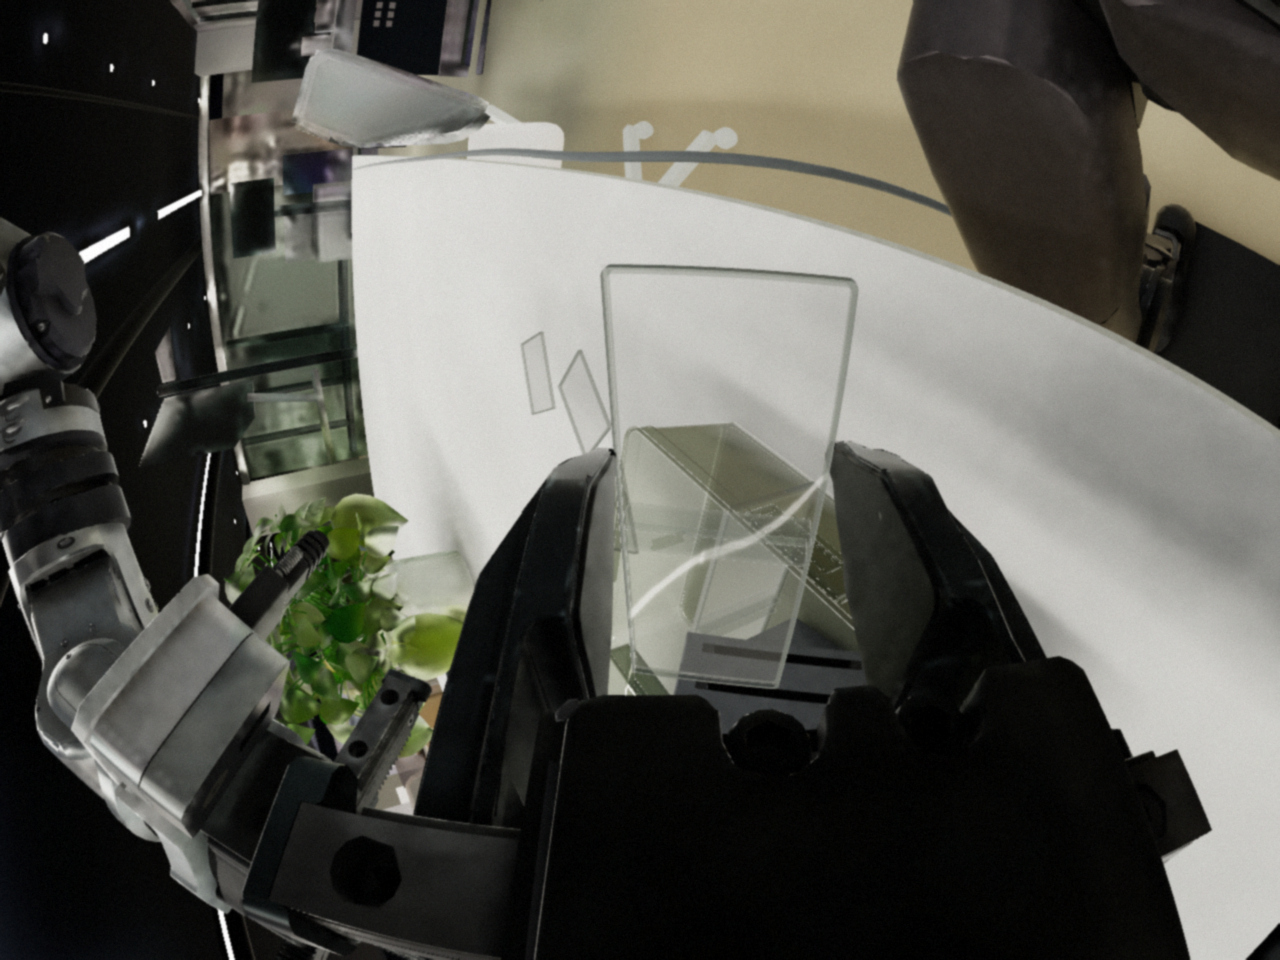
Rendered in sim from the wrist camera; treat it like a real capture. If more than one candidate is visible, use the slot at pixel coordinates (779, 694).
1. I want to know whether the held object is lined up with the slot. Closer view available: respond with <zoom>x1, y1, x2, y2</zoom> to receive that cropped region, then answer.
<zoom>400, 120, 1120, 840</zoom>
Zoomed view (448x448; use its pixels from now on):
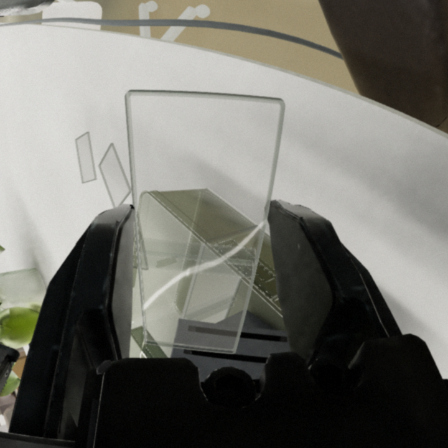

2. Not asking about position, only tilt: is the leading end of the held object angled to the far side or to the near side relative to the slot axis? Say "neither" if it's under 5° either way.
neither

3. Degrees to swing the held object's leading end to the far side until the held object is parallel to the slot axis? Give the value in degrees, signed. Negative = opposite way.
1.4

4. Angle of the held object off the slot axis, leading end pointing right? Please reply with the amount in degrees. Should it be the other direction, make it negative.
0.4

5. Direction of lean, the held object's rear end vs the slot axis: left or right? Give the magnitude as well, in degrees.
Left, 0.4°

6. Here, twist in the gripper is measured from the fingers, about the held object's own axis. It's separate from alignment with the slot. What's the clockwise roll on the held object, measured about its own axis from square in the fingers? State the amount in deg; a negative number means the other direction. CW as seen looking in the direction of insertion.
8.8

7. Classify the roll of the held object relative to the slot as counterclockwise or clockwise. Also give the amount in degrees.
Counterclockwise, 1.6°

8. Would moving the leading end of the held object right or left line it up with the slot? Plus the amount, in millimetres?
Right, 21.2 mm

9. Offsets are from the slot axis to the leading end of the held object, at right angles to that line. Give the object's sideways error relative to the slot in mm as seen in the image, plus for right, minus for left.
-21.2 mm

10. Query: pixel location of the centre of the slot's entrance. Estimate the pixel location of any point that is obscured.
(236, 357)

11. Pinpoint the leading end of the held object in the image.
(189, 348)

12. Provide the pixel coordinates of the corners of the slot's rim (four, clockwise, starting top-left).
(191, 348), (280, 359), (280, 364), (190, 354)

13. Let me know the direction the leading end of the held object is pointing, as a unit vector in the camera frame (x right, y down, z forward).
[0.04, 0.79, 0.61]

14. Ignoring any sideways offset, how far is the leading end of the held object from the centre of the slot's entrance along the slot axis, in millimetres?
5.0 mm

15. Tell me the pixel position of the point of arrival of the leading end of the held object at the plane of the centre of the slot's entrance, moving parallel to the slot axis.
(189, 353)

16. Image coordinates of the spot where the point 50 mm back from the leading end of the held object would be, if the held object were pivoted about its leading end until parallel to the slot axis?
(196, 270)
